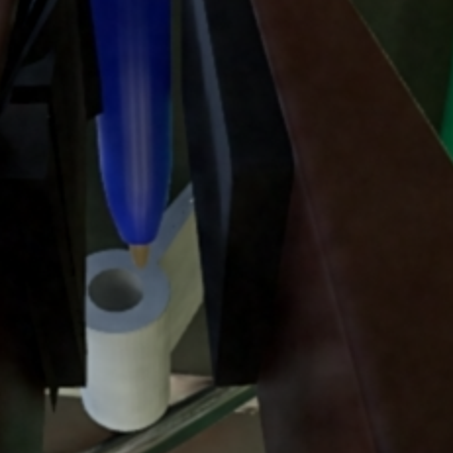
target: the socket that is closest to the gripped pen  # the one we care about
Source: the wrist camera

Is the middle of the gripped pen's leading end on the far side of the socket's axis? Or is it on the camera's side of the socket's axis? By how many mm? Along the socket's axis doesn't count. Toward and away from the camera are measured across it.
8.7 mm to the camera's side
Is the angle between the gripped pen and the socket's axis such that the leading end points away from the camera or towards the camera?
Towards
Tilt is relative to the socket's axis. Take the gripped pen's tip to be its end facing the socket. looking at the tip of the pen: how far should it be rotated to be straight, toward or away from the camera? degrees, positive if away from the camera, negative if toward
+3°
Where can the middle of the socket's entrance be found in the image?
(116, 289)
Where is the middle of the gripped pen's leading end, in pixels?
(140, 270)
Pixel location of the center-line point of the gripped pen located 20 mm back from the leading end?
(135, 164)
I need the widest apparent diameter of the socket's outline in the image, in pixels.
56
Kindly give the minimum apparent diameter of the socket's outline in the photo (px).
44
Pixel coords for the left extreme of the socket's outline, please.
(87, 290)
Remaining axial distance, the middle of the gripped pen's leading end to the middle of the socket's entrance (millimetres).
17.4 mm
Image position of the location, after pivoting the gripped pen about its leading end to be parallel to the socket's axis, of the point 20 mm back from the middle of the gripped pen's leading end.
(137, 171)
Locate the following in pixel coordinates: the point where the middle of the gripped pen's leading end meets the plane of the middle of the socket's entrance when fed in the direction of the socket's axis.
(143, 333)
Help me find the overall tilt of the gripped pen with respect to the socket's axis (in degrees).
3
